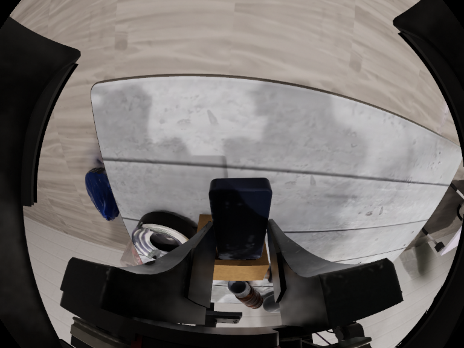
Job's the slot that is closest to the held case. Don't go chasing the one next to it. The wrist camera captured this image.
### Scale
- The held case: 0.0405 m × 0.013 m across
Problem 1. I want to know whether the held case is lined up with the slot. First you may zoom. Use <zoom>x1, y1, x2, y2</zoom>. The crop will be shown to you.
<zoom>160, 140, 310, 290</zoom>
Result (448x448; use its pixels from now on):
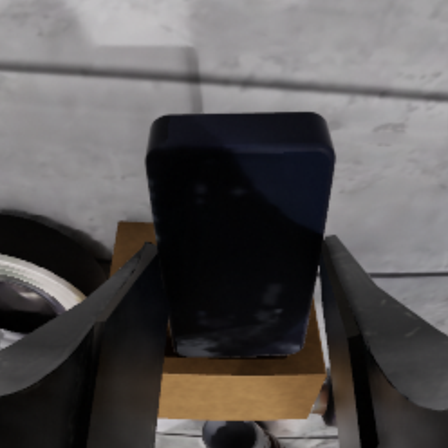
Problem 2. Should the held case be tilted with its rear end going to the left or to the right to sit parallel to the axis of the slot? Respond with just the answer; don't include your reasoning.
right
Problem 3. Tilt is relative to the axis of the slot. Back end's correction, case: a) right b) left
a
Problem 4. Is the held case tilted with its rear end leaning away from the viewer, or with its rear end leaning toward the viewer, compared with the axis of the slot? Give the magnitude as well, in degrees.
toward, 3.6°
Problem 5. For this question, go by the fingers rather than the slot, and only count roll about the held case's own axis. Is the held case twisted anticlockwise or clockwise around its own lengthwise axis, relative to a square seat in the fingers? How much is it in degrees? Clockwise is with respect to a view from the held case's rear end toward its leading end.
anticlockwise, 2.1°
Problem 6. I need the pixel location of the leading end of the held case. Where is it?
(238, 340)
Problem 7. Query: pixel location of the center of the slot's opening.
(223, 341)
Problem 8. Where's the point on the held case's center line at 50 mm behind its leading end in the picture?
(239, 241)
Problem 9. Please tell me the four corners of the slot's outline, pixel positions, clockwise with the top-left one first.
(161, 322), (284, 325), (288, 358), (159, 356)
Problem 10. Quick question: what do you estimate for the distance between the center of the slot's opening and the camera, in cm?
19.0 cm
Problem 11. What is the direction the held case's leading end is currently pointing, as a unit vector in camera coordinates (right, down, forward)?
[0.02, 0.82, 0.58]
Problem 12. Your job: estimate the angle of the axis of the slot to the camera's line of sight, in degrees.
33.5°
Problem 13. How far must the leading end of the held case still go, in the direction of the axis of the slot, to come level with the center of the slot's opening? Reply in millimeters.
5 mm
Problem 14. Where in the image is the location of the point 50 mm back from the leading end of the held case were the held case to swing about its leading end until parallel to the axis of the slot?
(257, 234)
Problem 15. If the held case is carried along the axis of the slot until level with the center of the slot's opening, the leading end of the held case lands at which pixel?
(236, 348)
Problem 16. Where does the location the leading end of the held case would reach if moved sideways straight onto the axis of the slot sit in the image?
(225, 333)
